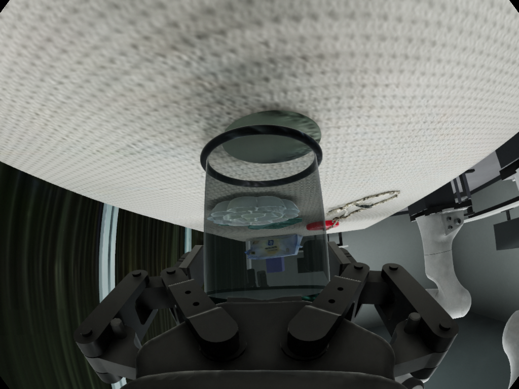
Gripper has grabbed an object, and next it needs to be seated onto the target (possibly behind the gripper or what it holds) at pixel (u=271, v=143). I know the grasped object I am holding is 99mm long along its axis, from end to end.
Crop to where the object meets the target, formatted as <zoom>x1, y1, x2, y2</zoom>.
<zoom>90, 50, 400, 360</zoom>
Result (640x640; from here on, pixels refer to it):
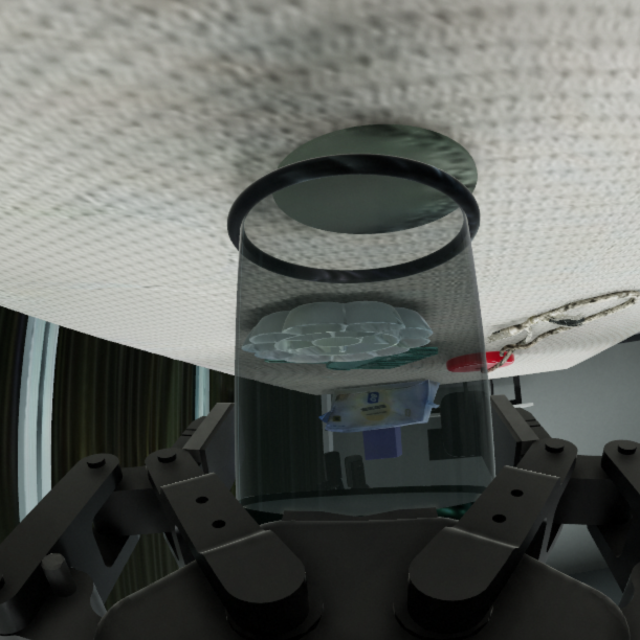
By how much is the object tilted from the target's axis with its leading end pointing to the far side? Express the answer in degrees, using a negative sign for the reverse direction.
3
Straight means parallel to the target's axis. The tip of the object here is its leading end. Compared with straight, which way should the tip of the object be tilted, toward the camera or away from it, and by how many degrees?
Toward the camera, 3°
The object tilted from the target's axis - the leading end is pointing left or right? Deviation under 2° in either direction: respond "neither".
neither
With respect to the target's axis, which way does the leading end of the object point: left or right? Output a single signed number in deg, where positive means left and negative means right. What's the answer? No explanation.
-1
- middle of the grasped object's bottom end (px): [352, 224]
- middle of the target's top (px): [375, 191]
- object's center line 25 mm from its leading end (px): [355, 288]
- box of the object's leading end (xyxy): [230, 149, 473, 272]
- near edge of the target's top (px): [373, 128]
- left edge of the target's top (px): [273, 200]
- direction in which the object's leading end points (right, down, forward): [-0.04, -0.94, 0.34]
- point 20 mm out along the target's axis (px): [379, 239]
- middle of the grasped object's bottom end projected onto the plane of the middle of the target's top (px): [351, 193]
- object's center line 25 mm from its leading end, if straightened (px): [356, 289]
